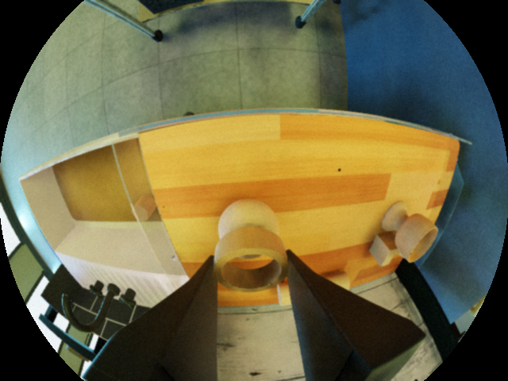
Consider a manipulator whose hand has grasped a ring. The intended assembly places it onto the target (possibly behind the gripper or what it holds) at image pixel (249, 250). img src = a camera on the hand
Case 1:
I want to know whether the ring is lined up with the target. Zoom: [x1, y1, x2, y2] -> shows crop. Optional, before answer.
[190, 190, 290, 290]
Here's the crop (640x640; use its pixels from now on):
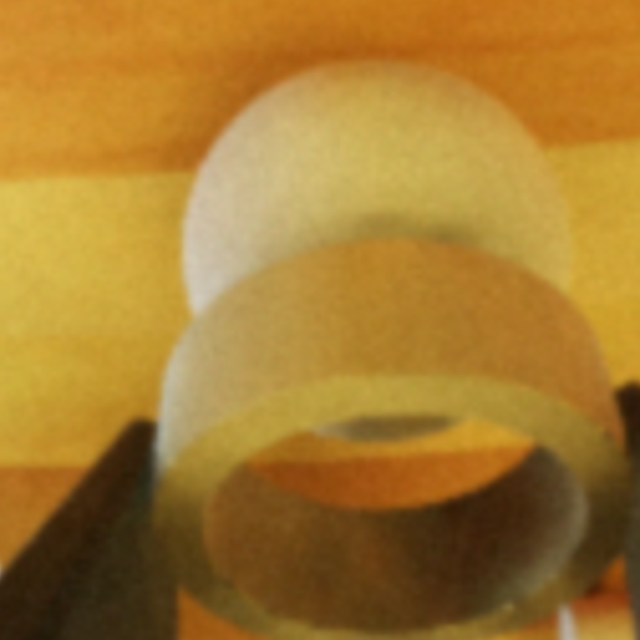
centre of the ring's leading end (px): (386, 406)
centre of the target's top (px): (384, 388)
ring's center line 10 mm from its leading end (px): (392, 489)

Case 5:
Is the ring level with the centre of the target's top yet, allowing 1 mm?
yes
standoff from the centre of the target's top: 0.3 mm
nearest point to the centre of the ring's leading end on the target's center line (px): (384, 391)
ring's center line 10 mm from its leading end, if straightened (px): (391, 489)
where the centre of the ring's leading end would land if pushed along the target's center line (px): (386, 404)

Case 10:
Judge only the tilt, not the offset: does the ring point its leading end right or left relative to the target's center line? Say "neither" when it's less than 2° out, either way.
neither

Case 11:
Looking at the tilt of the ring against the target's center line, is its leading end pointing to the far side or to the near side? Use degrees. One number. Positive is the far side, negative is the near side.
-1

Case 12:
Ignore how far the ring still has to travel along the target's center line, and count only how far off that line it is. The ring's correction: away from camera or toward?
Toward the camera.

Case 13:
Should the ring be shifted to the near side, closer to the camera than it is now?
Yes
